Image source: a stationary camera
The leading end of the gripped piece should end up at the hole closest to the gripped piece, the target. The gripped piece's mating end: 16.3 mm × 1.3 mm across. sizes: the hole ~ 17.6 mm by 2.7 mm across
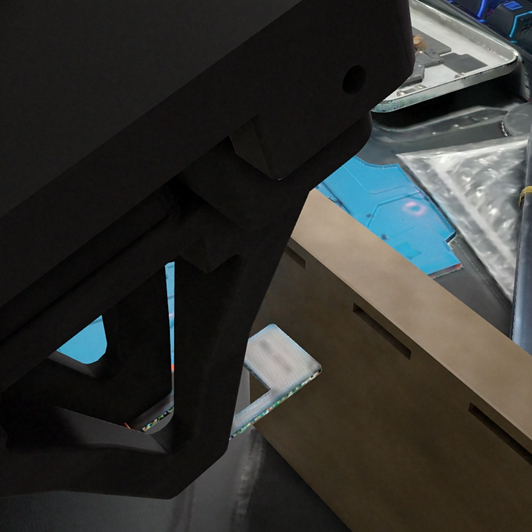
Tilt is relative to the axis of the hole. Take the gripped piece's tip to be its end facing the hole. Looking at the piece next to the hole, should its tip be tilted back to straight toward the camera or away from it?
Its tip should be tilted back away from the camera.
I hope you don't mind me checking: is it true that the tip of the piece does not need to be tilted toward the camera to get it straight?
Yes
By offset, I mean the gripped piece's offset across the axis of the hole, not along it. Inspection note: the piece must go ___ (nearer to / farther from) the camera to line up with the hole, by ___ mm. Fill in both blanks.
Nearer to, 3.1 mm
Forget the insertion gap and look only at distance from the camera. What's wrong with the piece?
Too far from the camera.
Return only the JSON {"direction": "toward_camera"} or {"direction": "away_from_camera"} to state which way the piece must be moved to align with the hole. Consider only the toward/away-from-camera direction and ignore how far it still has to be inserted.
{"direction": "toward_camera"}
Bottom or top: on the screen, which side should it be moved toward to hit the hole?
bottom
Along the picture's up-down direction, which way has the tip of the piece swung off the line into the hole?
Upward
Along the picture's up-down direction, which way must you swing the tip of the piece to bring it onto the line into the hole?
Downward
